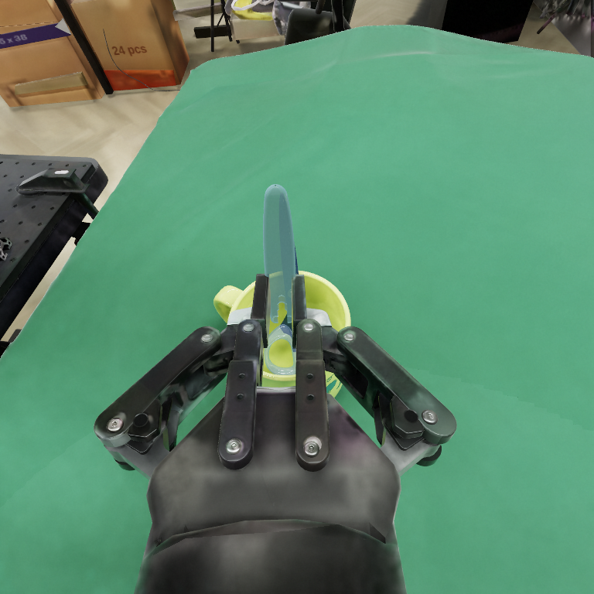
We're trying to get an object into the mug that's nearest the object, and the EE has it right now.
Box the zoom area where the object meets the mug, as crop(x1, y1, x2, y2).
crop(160, 250, 420, 510)
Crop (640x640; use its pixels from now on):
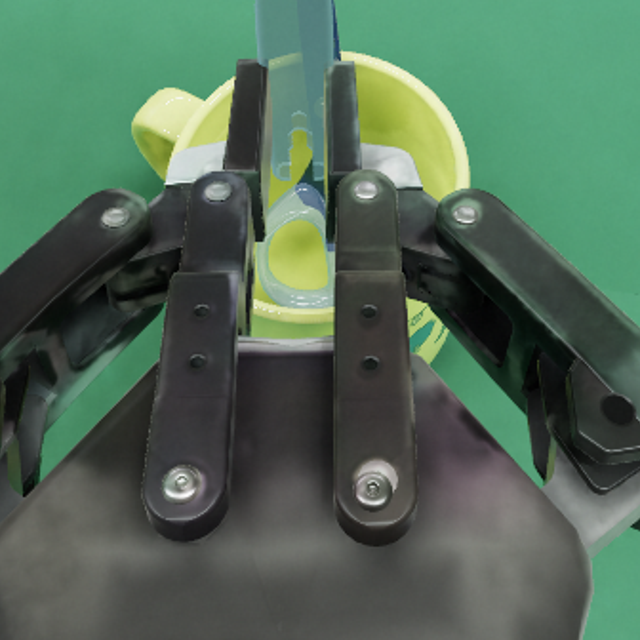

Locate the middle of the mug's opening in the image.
(314, 171)

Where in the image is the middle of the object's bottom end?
(302, 171)

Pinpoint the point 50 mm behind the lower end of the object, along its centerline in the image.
(296, 66)

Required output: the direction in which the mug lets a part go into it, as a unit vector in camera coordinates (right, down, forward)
[0.09, 0.53, 0.84]

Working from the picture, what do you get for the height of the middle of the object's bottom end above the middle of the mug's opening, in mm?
1.7 mm

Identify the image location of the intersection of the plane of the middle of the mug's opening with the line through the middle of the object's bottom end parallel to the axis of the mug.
(302, 174)

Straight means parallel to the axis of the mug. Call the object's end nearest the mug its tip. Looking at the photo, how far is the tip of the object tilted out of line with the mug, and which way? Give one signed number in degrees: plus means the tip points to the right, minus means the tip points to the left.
-5.6°

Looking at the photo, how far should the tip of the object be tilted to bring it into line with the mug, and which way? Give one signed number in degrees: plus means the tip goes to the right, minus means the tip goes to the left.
5.6°

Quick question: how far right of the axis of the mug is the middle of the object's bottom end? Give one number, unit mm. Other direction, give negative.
-3.4

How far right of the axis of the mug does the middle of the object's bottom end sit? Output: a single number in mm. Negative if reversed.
-3.4

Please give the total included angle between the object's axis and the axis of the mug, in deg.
5.7 degrees
